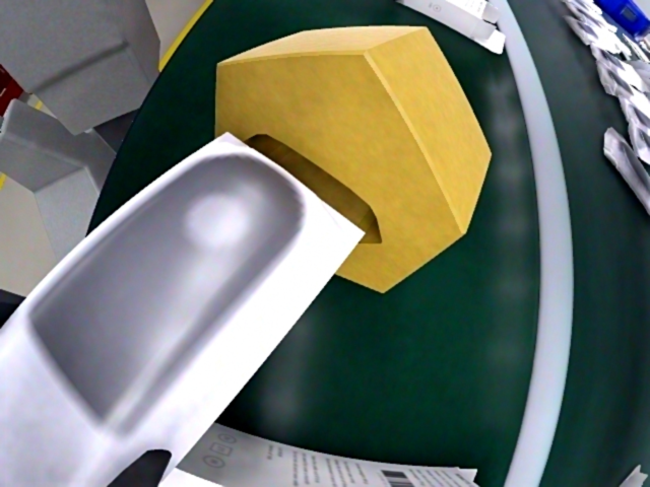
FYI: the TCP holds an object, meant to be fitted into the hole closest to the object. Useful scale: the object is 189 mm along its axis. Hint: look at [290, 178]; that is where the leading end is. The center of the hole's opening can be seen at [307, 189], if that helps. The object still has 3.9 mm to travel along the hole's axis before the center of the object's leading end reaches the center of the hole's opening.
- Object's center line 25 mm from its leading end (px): [230, 230]
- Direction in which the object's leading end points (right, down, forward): [0.55, -0.64, 0.54]
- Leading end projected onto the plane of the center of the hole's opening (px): [298, 171]
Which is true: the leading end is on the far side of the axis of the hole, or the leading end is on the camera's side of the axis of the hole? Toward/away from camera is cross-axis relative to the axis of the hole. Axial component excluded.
Camera's side
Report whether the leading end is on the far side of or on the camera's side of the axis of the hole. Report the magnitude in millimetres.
2.9 mm to the camera's side
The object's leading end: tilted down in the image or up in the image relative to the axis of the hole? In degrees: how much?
2 deg down
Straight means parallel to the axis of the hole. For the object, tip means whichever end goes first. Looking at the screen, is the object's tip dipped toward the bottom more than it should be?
Yes
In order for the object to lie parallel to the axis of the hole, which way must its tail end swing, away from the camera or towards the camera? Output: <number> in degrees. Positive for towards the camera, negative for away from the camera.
-1
